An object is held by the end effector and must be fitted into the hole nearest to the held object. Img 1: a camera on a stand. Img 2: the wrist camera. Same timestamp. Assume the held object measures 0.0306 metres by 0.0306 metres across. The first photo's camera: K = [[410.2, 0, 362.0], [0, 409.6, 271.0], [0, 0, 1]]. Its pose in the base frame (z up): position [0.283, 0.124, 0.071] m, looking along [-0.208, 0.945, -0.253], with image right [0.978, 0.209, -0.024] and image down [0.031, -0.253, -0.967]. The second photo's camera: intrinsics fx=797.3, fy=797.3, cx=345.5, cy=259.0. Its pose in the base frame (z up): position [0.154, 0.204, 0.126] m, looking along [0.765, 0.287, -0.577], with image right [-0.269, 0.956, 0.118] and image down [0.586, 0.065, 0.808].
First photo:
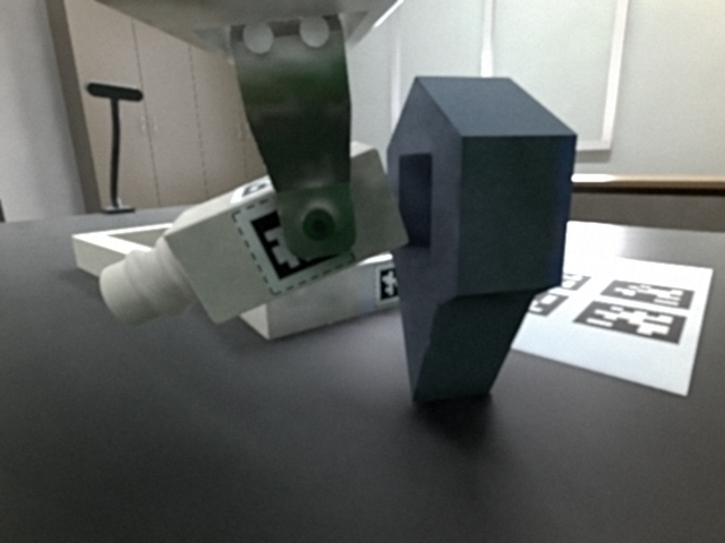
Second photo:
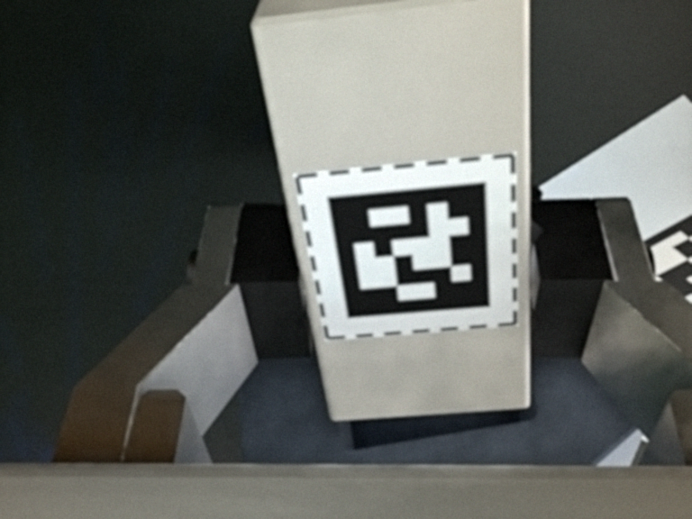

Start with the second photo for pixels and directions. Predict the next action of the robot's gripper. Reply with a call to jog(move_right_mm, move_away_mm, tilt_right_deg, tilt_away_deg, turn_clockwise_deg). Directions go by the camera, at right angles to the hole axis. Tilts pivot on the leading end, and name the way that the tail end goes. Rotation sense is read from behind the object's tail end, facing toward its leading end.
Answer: jog(-0.1, 6.3, -1, -20, -6)
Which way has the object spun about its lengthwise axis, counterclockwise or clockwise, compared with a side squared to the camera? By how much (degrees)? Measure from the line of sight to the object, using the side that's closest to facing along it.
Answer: clockwise, 1°
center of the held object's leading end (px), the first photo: (381,188)
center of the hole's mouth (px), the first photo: (413,206)
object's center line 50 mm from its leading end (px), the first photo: (235,249)
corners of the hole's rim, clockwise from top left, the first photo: (398,154), (432,151), (430,269), (398,247)
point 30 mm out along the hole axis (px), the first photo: (322,211)
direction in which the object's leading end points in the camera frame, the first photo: [0.92, -0.39, 0.05]
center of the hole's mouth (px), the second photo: (423,347)
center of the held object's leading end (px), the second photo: (424,350)
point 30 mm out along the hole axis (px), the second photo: (412,253)
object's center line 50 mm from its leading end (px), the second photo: (395,63)
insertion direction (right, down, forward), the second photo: [0.14, 0.56, 0.82]
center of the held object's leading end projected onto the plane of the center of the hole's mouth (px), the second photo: (427,379)
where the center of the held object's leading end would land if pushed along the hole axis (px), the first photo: (413,187)
